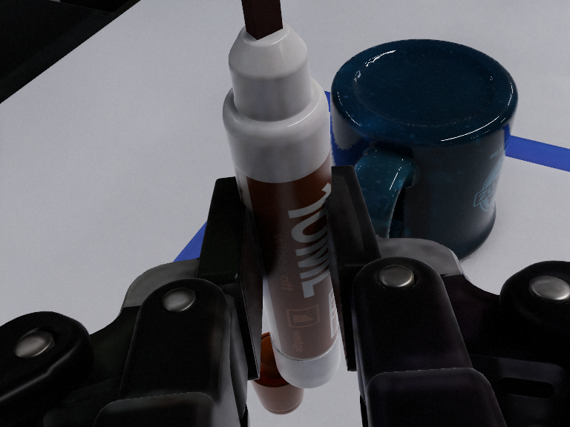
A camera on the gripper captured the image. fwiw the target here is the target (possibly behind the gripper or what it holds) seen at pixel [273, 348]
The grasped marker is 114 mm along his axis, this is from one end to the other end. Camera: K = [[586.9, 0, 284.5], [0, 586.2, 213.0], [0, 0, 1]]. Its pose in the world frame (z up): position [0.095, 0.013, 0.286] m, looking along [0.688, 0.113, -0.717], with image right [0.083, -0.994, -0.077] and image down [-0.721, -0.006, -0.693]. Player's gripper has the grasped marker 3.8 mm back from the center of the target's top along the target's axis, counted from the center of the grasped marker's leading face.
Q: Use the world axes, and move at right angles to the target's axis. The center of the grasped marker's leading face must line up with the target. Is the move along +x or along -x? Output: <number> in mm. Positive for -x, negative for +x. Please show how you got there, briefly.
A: Move right ≈ -9.3 mm, along [0.19, -0.98, 0.00]
Move farther from the camera ≈ 7.1 mm, along [0.98, 0.19, 0.00]
x: -9.3 × 0.19 + 7.1 × 0.98 = 5.2 mm
Answer: -5.2
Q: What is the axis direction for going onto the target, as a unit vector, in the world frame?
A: [0.00, 0.00, -1.00]
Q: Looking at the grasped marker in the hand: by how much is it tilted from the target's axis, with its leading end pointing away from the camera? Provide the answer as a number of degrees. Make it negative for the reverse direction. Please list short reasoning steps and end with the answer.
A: If it were straight, the grasped marker would be seen about 30° from end-on
It's seen about 26° from end-on
Its top leans 30 - 26 = 4° closer to the camera, so its leading end points farther from the camera
Answer: 4
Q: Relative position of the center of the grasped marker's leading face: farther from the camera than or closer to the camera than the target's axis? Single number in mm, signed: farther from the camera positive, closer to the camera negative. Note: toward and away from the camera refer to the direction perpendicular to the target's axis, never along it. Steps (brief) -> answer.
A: Leading end at x=308, y=358, target at x=273, y=348
Gap along the axis ≈ 3.8 mm
Pushed straight on, it lands at x=308, y=365
Its miss has a component of 21.8 px closer to the camera
Scale that way ≈ 3.08 px/mm
Offset = 21.8 / 3.08 = 7.1 mm
Answer: -7.1
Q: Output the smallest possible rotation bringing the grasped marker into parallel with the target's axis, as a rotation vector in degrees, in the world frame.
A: [0, 4, 0]
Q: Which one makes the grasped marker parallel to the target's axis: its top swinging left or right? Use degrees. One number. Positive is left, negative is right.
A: -1
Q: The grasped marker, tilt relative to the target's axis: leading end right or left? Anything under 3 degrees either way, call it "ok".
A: ok
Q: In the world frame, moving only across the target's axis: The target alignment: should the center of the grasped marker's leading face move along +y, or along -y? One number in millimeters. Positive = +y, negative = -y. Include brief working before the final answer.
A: Move right ≈ -9.3 mm, along [0.19, -0.98, 0.00]
Move farther from the camera ≈ 7.1 mm, along [0.98, 0.19, 0.00]
y: -9.3 × -0.98 + 7.1 × 0.19 = 10.5 mm
Answer: 10.5
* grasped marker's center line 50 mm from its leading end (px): x=294, y=251
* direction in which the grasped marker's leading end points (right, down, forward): [0.09, 0.64, 0.76]
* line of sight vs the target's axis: 32 degrees
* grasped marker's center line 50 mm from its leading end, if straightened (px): x=296, y=240
